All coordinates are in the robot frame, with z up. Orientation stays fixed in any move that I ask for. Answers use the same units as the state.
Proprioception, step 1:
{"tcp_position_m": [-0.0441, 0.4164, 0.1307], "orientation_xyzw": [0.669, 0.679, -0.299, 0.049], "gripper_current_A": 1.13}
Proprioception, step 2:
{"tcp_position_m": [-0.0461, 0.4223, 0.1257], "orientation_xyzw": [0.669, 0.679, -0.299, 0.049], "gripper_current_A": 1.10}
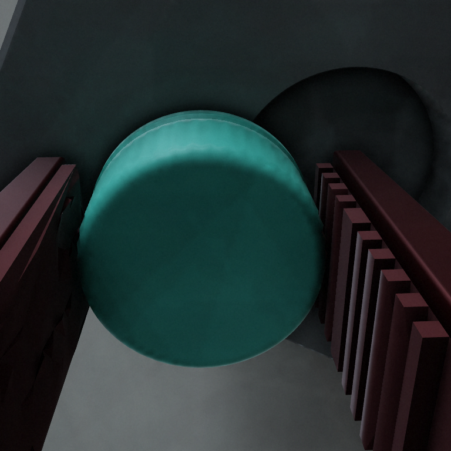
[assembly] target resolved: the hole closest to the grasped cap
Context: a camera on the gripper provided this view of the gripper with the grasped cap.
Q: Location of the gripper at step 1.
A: [-0.0441, 0.4164, 0.1307]

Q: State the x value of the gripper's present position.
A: -0.0461
